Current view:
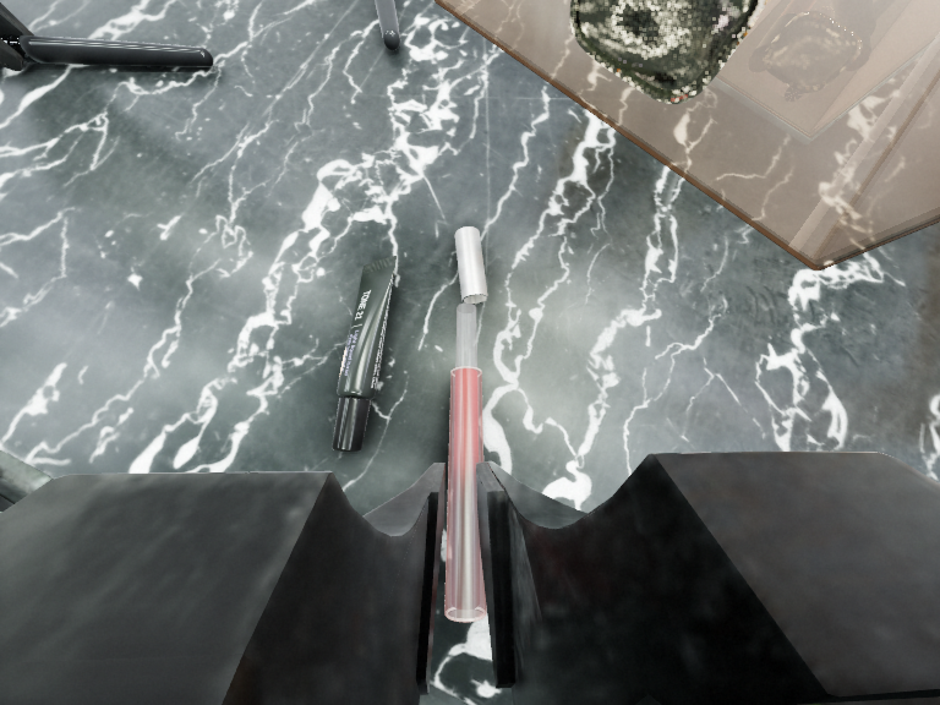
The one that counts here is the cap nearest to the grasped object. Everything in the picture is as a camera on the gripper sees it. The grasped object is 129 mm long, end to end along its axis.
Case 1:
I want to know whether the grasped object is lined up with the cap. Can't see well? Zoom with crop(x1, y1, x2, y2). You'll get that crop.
crop(410, 240, 540, 370)
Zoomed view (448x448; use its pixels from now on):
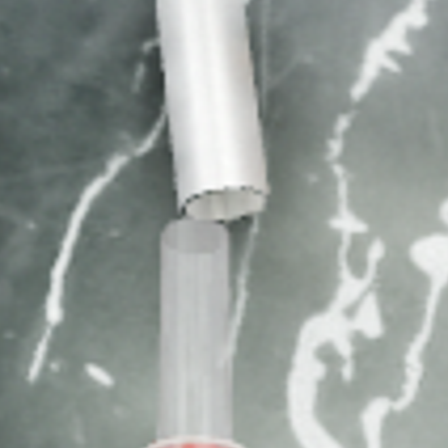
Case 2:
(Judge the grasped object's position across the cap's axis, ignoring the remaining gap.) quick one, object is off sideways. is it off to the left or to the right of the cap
to the left
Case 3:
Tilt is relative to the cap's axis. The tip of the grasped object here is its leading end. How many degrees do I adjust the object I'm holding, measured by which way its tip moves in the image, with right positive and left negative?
-5°
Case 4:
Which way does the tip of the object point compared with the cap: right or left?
Right
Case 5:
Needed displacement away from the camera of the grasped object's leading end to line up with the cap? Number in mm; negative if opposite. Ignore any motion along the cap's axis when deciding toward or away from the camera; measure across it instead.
-1.4
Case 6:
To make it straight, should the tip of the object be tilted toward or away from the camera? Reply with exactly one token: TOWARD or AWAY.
TOWARD
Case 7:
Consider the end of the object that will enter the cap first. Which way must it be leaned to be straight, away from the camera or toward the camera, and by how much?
Toward the camera, 14°
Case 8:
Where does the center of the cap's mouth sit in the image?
(224, 205)
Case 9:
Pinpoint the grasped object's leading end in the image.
(195, 236)
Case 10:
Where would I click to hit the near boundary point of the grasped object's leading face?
(193, 216)
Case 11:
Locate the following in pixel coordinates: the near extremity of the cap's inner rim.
(223, 190)
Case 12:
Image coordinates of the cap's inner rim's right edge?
(262, 200)
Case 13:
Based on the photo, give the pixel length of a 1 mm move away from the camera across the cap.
2.4
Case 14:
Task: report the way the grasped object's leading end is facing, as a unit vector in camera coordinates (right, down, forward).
[0.00, -0.90, 0.43]
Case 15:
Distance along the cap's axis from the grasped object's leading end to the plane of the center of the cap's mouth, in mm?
4.0 mm
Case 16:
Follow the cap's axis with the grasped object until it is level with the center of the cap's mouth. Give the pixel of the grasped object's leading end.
(192, 212)
